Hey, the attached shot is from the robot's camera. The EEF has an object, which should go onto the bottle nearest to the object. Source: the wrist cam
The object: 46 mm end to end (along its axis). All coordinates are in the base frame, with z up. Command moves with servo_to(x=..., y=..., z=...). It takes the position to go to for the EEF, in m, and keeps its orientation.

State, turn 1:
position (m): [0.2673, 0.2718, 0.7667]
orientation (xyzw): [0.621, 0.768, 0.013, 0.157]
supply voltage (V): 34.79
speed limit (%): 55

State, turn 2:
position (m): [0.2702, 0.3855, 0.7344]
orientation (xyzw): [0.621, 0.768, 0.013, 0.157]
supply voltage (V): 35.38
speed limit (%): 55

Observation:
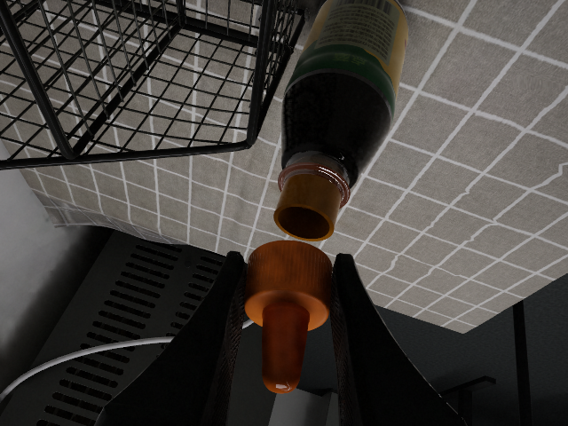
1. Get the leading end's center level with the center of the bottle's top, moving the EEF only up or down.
servo_to(x=0.2702, y=0.3855, z=0.7143)

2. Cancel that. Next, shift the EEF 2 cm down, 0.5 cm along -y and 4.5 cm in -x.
servo_to(x=0.2252, y=0.3805, z=0.7144)
